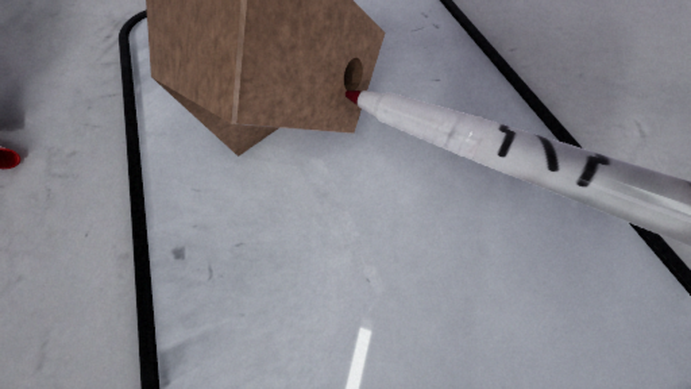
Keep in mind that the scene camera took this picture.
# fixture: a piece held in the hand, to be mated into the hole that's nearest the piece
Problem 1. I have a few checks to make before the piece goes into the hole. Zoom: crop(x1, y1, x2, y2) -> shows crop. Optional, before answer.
crop(270, 0, 450, 180)
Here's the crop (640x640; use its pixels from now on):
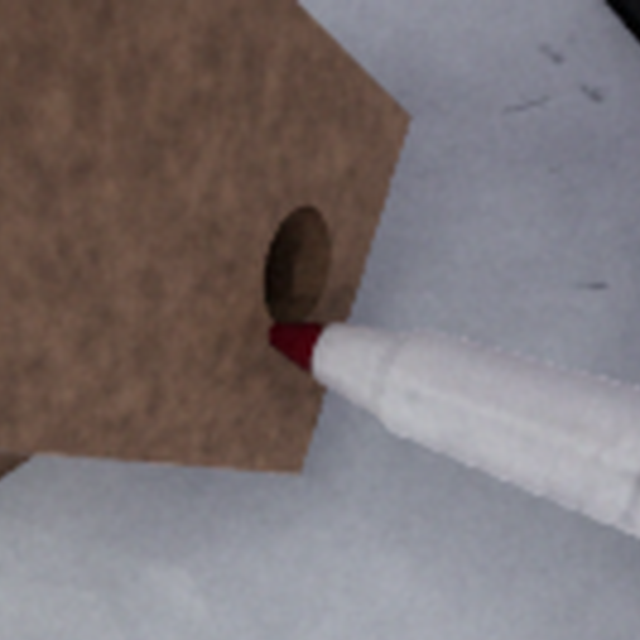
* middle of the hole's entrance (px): [298, 269]
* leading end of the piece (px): [271, 333]
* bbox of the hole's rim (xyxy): [263, 205, 330, 328]
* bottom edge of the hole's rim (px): [283, 328]
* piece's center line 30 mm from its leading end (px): [592, 445]
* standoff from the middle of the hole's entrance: 0.8 mm
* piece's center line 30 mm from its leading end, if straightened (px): [595, 440]
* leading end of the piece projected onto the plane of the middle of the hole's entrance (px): [264, 330]

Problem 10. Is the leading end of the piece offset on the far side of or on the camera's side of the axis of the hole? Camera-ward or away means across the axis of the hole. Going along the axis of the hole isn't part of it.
camera's side

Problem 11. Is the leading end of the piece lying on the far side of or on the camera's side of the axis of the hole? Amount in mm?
camera's side, 2.7 mm

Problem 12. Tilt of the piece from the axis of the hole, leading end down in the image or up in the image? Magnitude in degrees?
up, 1°

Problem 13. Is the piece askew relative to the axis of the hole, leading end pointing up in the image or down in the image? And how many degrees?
up, 1°
